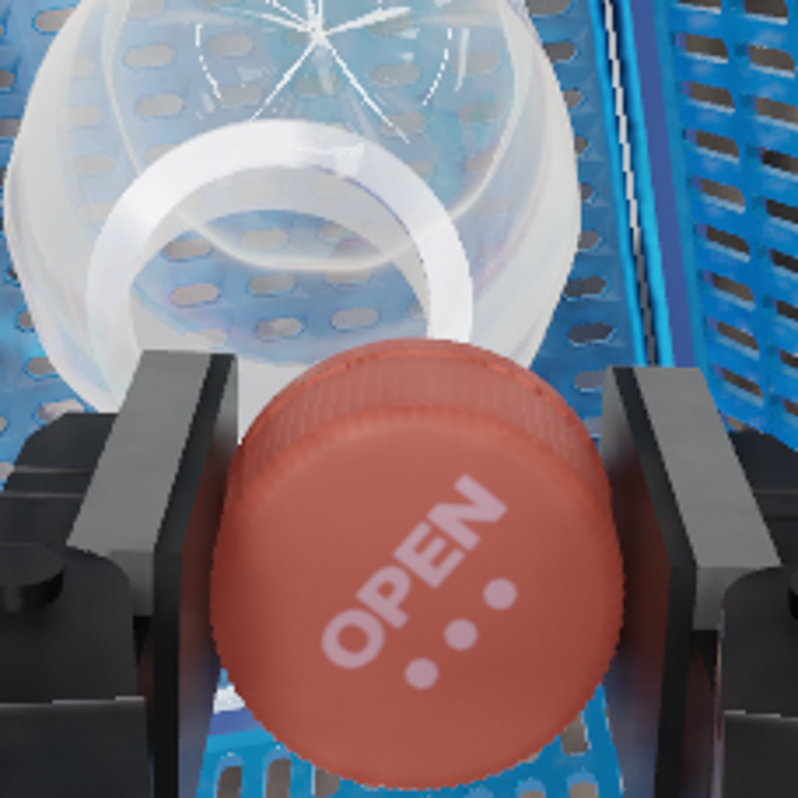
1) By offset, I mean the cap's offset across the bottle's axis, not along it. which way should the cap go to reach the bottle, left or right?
left

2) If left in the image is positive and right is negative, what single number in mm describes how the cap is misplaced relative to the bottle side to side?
-11.4 mm

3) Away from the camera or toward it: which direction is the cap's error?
Away from the camera.

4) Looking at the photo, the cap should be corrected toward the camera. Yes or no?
Yes
